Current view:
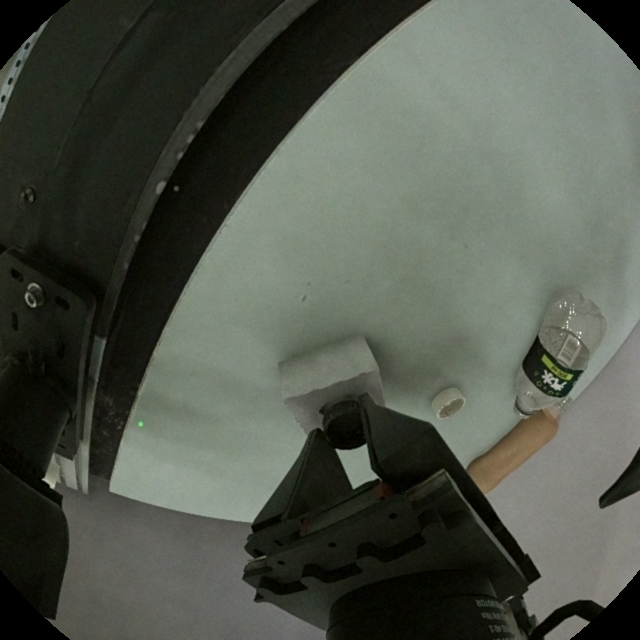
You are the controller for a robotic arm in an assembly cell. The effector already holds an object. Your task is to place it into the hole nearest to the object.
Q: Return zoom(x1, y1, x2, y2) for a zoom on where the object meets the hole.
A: zoom(300, 360, 400, 460)
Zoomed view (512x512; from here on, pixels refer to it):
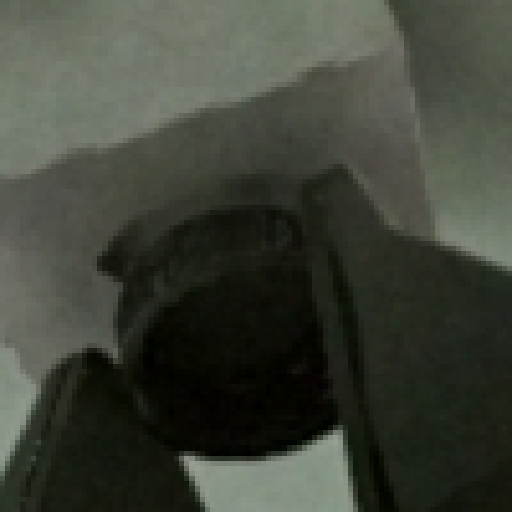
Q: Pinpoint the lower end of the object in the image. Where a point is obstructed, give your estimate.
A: (238, 299)
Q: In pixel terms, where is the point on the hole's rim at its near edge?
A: (201, 185)
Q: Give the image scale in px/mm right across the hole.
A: 8.4
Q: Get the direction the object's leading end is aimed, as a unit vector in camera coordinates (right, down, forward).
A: [-0.09, -0.30, 0.95]
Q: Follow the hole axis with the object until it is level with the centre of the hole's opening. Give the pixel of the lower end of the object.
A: (226, 262)
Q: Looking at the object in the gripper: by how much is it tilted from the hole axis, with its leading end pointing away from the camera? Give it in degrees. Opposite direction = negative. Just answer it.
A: 19
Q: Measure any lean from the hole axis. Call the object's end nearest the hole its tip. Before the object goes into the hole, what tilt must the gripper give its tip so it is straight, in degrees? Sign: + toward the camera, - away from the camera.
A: +19°
